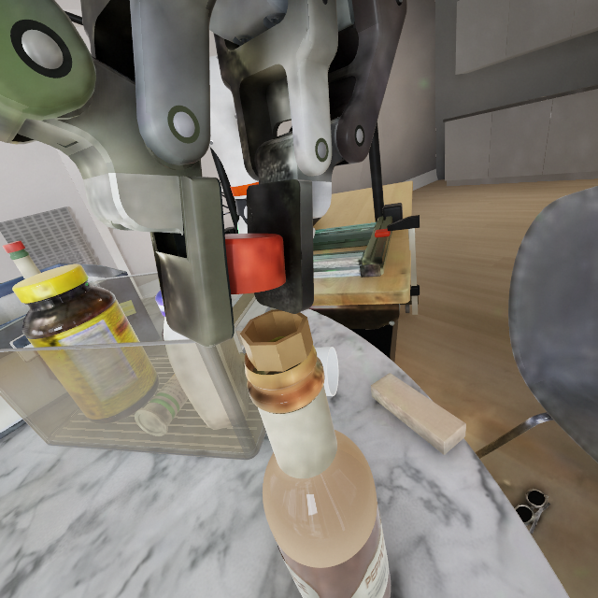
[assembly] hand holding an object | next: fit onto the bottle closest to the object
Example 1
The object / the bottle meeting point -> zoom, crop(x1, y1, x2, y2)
crop(170, 230, 360, 420)
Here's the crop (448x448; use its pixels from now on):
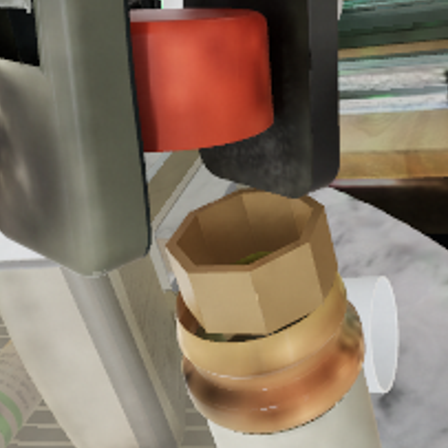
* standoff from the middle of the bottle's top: 15.8 mm
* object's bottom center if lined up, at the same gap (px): (212, 115)
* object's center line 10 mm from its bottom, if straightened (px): (147, 46)
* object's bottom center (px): (173, 126)

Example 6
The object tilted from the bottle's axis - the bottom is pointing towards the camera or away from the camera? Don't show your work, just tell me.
towards

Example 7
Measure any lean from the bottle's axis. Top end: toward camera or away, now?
away

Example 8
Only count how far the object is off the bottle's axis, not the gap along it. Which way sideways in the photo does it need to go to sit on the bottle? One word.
right

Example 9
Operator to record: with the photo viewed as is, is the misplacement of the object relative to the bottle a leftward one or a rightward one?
Leftward
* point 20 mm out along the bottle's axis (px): (203, 83)
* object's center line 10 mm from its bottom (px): (167, 41)
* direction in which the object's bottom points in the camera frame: [0.02, 0.96, 0.27]
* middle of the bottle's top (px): (244, 225)
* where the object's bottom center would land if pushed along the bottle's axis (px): (208, 235)

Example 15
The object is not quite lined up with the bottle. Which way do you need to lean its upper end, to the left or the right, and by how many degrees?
To the left, 13.2°

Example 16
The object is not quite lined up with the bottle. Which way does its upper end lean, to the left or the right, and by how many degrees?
To the right, 13.2°
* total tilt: 15.7°
